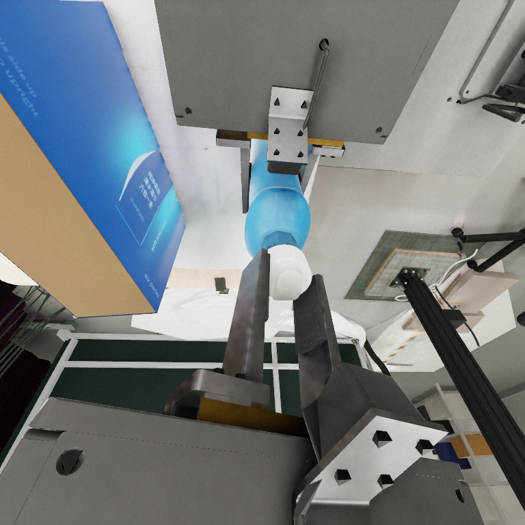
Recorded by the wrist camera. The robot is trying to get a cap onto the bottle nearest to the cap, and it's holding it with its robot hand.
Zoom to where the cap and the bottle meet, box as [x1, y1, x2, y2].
[230, 210, 340, 320]
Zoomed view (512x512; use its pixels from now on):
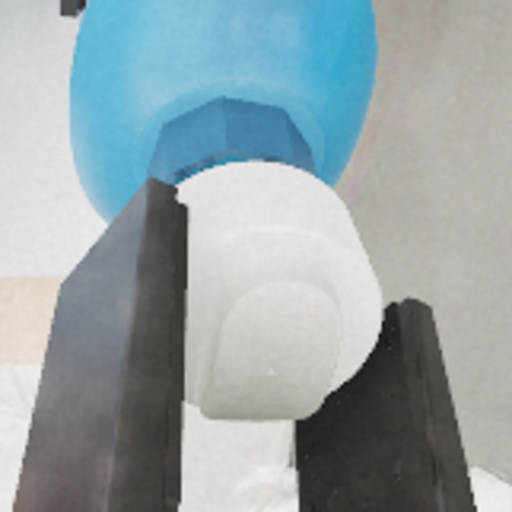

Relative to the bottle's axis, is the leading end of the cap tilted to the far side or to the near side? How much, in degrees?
9.8° to the far side

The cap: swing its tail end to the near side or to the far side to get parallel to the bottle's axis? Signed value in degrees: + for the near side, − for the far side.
-9.8

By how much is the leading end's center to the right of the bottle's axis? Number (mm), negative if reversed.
0.6

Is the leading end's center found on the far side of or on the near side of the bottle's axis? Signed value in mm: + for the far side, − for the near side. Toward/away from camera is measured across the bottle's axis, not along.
-5.7

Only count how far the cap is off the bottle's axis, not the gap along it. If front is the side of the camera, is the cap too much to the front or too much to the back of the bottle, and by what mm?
Too much to the front, 5.7 mm.

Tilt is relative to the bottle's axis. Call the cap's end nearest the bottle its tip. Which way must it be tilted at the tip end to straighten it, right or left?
right

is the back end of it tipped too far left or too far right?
right

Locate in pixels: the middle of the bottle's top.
(235, 213)

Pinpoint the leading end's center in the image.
(244, 256)

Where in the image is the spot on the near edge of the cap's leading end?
(232, 163)

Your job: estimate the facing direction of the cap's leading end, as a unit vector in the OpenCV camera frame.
[-0.07, -0.58, 0.81]

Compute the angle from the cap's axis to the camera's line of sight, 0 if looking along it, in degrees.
37.0

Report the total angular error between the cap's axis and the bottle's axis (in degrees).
10.4
